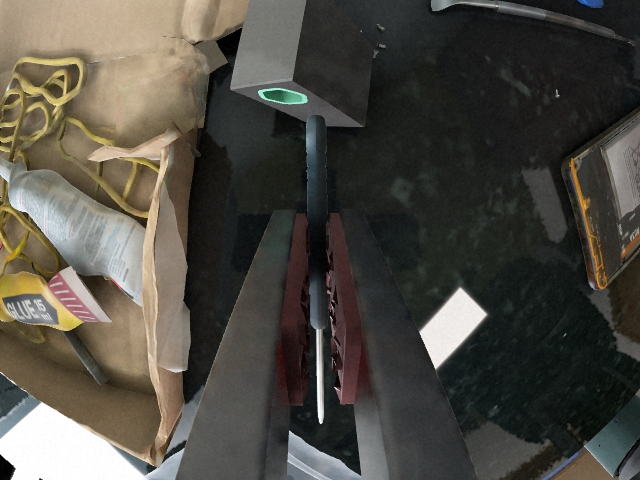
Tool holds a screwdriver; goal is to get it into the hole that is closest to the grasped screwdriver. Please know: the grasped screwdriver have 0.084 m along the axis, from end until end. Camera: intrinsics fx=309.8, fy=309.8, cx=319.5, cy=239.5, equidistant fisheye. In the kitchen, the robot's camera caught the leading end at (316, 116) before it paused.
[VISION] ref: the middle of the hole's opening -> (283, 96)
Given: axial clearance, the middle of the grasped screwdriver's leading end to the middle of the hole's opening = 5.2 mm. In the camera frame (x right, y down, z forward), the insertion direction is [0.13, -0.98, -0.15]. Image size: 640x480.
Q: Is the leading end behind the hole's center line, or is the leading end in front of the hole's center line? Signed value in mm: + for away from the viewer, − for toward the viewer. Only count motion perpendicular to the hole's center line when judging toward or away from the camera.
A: -4.3
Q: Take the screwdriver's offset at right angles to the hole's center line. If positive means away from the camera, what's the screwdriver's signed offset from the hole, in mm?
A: -4.3 mm
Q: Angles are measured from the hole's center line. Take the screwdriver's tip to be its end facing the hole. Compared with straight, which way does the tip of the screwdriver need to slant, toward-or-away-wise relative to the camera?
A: Toward the camera
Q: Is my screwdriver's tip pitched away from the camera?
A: Yes.
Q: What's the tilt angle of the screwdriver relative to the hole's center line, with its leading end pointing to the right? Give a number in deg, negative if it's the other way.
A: -8
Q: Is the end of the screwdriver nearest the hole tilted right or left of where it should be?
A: left
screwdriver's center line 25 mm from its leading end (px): (317, 220)
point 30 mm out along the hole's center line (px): (267, 212)
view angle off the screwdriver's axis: 74°
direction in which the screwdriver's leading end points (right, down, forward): [-0.01, -0.99, -0.12]
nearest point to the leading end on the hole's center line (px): (280, 115)
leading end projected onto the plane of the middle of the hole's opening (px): (318, 96)
